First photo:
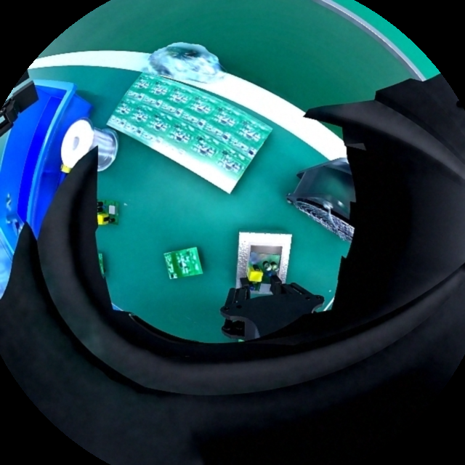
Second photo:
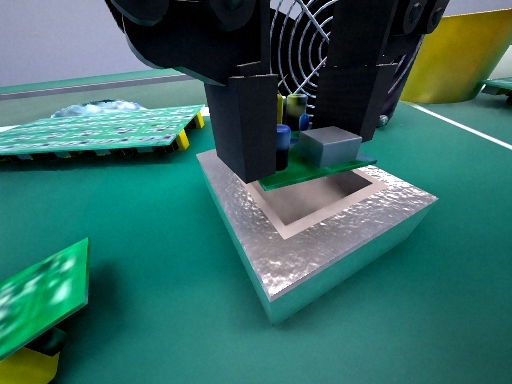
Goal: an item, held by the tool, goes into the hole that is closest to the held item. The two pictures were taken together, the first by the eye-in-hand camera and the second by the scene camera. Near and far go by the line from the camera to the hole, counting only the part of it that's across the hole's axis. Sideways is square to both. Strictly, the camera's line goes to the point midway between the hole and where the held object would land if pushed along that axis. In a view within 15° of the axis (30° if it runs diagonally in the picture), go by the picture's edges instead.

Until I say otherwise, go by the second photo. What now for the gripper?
Tilt the item's back end 3° to the left and 5° nearer to the camera, pivoting on its leading end. Turn it 6° anticlockwise, as seen from its back end. Move the item 2.6 mm to the right and 6.2 mm further from the camera. Then guide it straight in.

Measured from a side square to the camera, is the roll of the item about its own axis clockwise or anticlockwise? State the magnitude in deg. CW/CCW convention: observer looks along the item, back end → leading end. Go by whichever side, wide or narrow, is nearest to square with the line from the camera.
anticlockwise, 29°

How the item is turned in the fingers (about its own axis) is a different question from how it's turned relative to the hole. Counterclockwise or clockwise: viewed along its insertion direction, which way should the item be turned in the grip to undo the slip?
It should be turned counterclockwise in the grip.

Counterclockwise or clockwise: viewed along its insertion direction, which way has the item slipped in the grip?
It has slipped clockwise in the grip.
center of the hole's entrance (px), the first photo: (264, 265)
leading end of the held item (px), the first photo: (261, 272)
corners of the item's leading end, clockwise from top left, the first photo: (250, 251), (280, 255), (271, 291), (243, 289)
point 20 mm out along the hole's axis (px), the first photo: (267, 271)
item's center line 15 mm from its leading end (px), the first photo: (264, 277)
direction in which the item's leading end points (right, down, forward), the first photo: [-0.08, -0.16, 0.98]
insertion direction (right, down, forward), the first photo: [0.01, -0.20, 0.98]
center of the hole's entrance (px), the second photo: (290, 168)
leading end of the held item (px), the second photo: (284, 145)
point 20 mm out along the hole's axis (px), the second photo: (292, 124)
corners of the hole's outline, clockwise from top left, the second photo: (229, 157), (292, 137), (373, 183), (285, 226)
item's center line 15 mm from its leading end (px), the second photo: (287, 101)
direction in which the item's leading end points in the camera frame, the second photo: [0.03, 0.80, 0.60]
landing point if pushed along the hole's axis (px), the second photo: (283, 176)
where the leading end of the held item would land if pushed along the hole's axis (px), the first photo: (260, 268)
